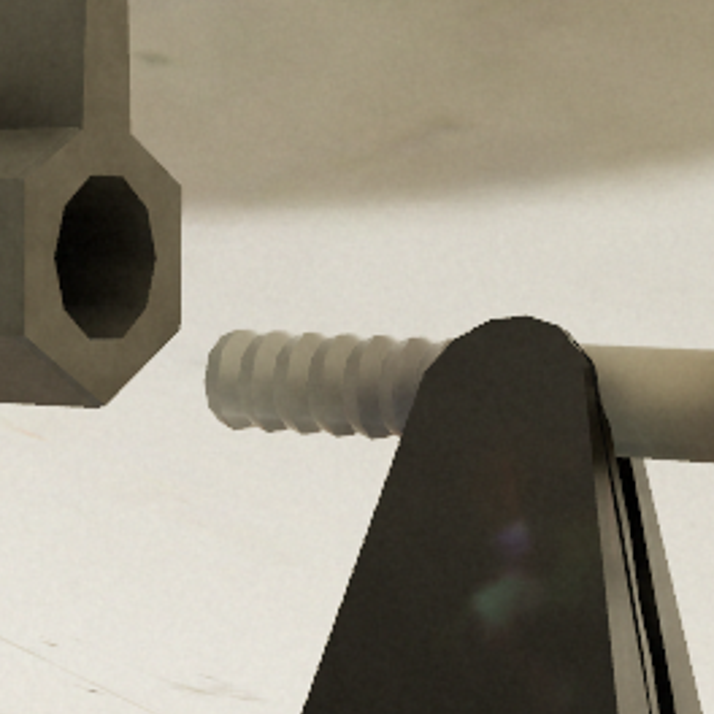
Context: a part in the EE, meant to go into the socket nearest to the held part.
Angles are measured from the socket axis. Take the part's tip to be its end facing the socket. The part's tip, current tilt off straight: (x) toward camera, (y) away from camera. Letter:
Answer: x
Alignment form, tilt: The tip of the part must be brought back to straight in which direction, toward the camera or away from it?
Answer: The tip must be brought back 4° away from the camera.
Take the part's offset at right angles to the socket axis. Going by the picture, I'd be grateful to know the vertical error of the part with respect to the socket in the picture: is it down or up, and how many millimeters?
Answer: Down, 6.3 mm
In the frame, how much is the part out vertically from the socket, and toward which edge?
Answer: 6.3 mm, toward the bottom edge
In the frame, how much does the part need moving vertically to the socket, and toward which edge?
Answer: 6.3 mm, toward the top edge
